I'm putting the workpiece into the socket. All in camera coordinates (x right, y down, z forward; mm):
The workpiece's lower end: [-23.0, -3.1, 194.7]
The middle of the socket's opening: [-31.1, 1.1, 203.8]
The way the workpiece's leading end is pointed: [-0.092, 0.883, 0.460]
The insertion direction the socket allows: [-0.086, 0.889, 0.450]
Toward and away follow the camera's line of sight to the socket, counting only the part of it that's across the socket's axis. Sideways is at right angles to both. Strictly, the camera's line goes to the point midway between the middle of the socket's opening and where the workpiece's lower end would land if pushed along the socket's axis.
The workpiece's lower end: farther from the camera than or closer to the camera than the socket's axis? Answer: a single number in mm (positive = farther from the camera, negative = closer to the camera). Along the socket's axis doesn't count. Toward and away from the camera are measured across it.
-7

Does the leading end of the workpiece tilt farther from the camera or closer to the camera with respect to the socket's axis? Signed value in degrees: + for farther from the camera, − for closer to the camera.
1

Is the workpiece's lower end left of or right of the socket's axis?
right
